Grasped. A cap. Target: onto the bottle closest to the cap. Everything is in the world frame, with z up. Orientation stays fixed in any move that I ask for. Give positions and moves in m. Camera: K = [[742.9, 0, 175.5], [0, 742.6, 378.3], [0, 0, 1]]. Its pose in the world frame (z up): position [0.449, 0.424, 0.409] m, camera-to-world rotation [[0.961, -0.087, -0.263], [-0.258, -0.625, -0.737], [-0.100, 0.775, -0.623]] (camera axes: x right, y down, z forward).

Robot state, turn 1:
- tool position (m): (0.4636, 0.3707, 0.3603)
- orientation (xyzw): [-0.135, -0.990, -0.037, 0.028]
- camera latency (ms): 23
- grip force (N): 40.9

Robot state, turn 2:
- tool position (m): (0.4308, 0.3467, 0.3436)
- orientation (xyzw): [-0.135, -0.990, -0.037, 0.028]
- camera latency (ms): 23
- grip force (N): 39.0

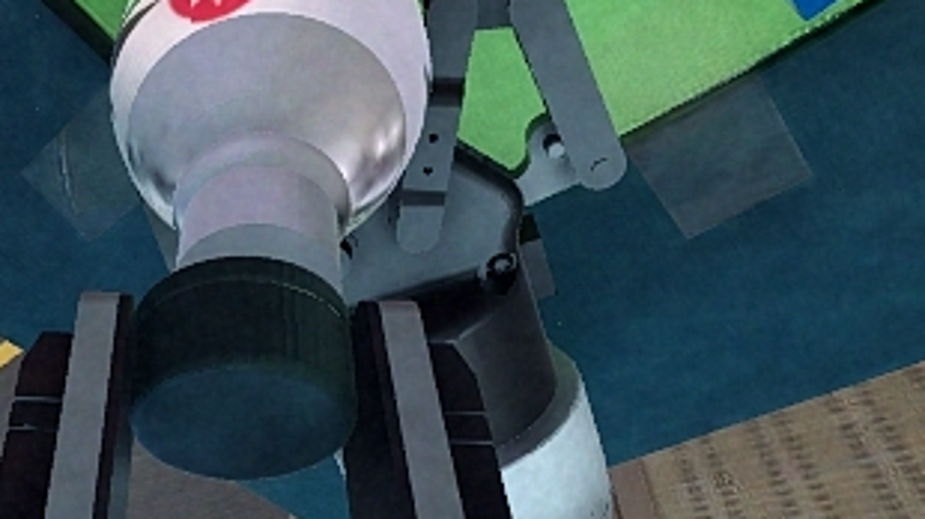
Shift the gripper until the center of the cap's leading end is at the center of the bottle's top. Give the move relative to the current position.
(0.0014, -0.0040, -0.0122)
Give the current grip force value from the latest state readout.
39.0 N
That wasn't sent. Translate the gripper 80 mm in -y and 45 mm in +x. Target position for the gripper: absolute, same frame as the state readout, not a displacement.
(0.4758, 0.2667, 0.3436)
